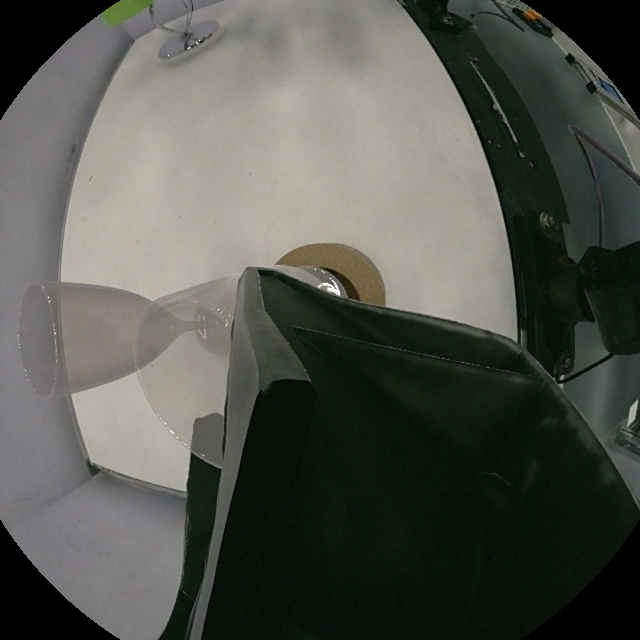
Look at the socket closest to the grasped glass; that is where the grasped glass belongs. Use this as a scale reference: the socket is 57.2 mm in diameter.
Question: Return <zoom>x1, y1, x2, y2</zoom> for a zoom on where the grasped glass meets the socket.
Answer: <zoom>120, 180, 410, 470</zoom>
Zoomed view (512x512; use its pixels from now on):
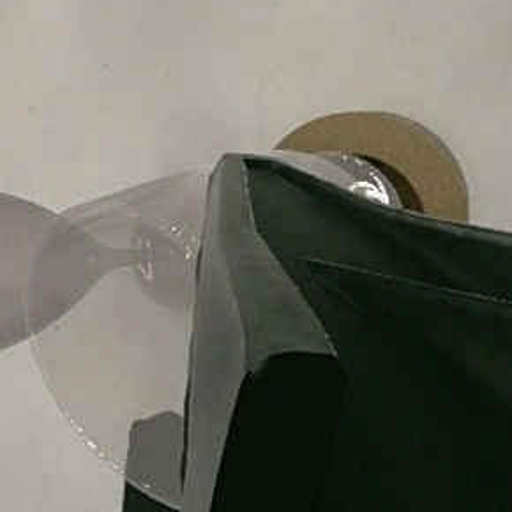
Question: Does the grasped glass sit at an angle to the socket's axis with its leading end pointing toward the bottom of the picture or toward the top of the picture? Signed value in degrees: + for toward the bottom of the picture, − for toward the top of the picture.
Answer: -1
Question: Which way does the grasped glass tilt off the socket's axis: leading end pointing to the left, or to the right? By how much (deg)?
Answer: right, 1°
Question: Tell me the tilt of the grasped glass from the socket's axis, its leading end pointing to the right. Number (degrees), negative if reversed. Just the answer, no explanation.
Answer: 1
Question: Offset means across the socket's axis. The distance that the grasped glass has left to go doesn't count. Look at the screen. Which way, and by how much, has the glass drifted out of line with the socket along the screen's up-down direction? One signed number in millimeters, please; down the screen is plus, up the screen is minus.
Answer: -2 mm
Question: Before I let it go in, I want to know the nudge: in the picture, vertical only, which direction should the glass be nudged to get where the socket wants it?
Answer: Down
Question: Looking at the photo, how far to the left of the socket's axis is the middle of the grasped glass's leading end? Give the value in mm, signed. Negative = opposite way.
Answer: 7
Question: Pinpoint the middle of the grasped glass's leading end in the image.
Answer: (334, 223)
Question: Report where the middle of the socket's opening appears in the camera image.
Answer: (353, 227)
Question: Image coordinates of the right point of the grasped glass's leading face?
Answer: (405, 228)
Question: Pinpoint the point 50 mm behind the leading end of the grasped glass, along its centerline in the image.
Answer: (281, 267)
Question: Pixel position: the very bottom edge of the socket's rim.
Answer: (353, 294)
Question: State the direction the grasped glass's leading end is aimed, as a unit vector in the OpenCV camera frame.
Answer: [0.27, -0.30, 0.91]
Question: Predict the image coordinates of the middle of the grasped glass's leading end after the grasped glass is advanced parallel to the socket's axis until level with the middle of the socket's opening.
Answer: (336, 221)
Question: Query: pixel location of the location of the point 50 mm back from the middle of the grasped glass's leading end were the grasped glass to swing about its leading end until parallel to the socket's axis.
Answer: (284, 266)
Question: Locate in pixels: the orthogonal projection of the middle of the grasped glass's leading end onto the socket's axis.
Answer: (351, 229)
